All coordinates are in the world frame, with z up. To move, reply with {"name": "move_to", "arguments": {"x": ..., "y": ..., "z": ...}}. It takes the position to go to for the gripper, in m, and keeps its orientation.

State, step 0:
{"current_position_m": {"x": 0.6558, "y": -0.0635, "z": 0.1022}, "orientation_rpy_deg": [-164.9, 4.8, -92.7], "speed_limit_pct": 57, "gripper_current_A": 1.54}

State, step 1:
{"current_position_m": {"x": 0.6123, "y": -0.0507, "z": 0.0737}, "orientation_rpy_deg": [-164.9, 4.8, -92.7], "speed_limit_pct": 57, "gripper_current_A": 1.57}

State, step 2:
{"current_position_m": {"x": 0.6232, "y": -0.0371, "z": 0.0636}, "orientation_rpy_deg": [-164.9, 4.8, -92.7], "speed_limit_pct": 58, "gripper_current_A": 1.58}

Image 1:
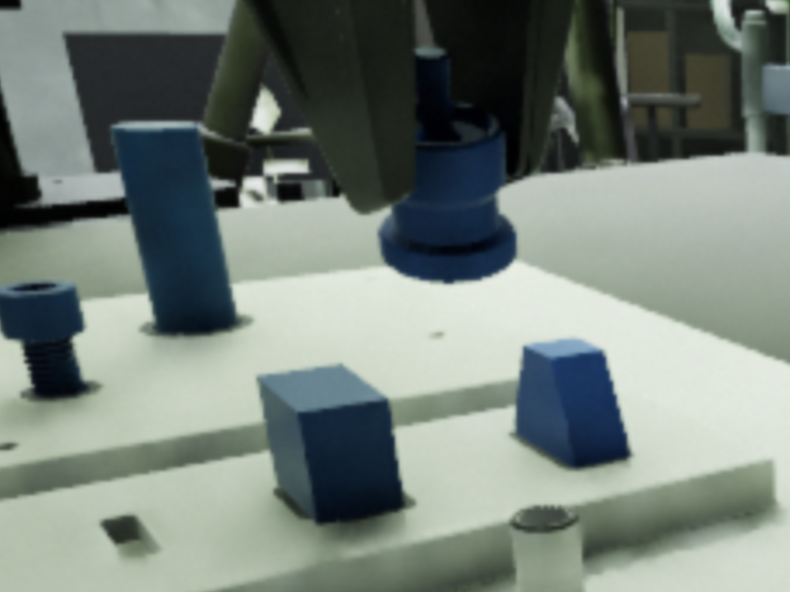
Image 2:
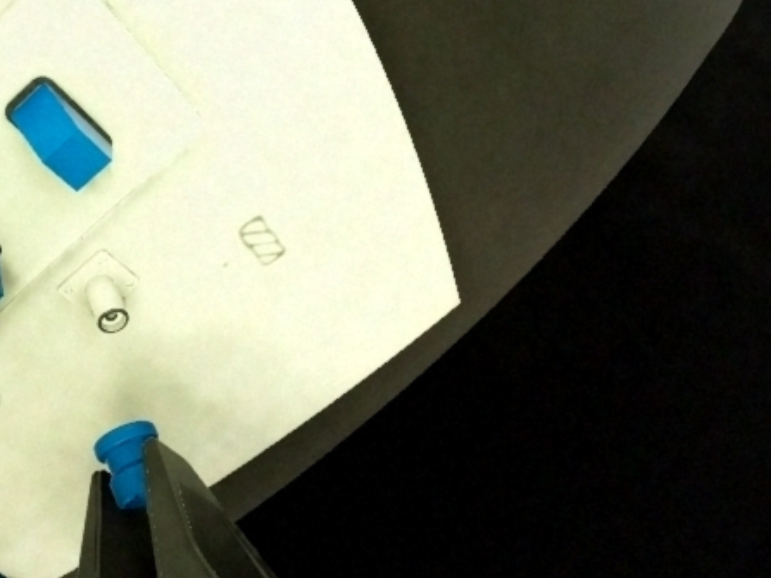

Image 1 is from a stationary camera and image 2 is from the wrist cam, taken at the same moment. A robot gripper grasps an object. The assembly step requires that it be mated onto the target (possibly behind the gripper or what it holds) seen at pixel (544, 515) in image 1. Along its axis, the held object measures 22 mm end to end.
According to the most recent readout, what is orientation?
[-164.9, 4.8, -92.7]

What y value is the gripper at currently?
-0.0371 m

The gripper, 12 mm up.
{"name": "move_to", "arguments": {"x": 0.6232, "y": -0.0371, "z": 0.0756}}

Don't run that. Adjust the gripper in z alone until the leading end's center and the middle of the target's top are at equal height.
{"name": "move_to", "arguments": {"x": 0.6232, "y": -0.0371, "z": 0.0310}}

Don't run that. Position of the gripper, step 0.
{"x": 0.6558, "y": -0.0635, "z": 0.1022}
